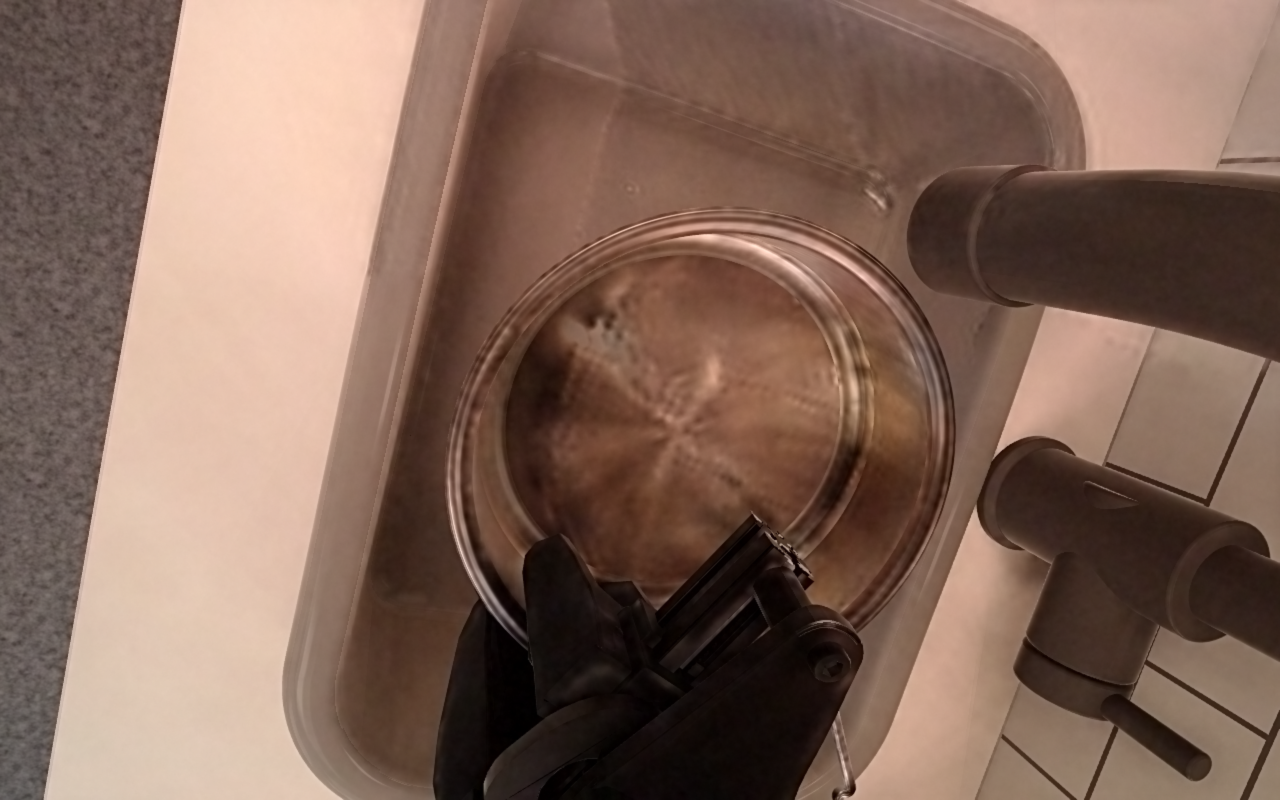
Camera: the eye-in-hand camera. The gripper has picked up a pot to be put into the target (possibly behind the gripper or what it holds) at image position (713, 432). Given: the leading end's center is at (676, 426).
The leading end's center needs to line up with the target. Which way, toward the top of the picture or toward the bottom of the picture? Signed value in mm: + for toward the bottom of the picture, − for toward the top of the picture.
11.5

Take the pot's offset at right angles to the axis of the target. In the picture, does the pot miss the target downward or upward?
It misses upward in the picture.
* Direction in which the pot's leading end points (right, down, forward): [-0.20, -0.29, 0.94]
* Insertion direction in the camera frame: [-0.29, -0.24, 0.93]
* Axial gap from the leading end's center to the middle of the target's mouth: 29.1 mm
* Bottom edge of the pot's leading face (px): (672, 595)

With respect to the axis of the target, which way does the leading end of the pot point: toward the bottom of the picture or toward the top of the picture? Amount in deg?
3 deg up
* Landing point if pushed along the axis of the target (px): (639, 395)
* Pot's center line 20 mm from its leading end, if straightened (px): (710, 453)
